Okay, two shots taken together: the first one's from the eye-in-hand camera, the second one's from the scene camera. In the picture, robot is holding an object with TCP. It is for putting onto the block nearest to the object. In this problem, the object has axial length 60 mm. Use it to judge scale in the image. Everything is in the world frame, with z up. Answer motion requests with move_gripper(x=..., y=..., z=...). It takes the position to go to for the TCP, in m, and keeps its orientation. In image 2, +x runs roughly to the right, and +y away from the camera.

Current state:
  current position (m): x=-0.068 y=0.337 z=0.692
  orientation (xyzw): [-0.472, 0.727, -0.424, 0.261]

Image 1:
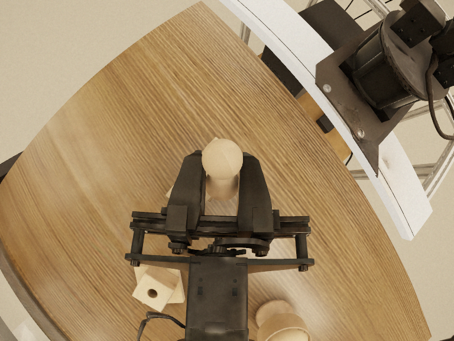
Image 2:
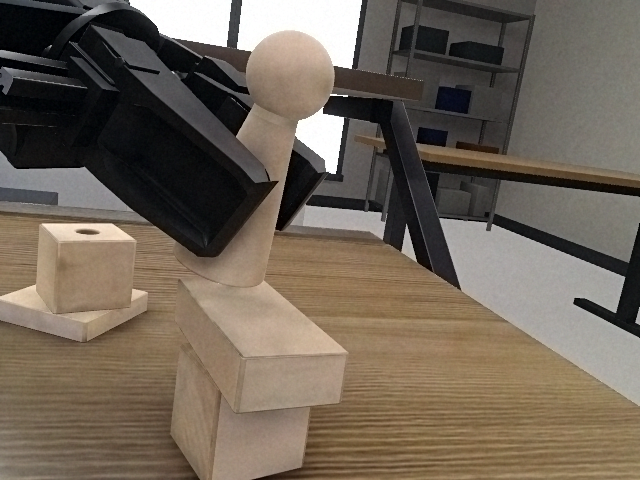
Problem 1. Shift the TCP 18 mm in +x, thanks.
move_gripper(x=-0.050, y=0.337, z=0.692)

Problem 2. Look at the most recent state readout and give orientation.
[-0.472, 0.727, -0.424, 0.261]
